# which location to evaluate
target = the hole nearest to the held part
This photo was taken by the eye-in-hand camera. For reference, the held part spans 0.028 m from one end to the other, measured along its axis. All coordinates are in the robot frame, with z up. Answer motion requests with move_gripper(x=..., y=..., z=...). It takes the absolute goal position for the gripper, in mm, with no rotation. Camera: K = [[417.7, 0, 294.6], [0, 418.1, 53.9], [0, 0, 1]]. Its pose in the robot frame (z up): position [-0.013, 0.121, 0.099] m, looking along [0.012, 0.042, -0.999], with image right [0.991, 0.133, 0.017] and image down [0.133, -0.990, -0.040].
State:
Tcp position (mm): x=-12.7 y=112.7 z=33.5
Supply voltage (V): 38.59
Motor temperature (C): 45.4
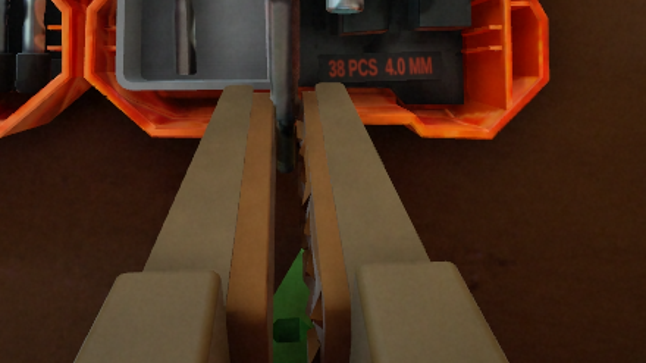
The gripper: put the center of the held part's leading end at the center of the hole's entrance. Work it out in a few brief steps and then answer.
Now at x=-12.7 y=112.7 z=33.5
Move by x=3.0 y=-19.0 z=8.5
x: -12.7 + 3.0 = -9.7
y: 112.7 - 19.0 = 93.7
z: 33.5 + 8.5 = 42.0
Answer: move_gripper(x=-9.7, y=93.7, z=42.0)
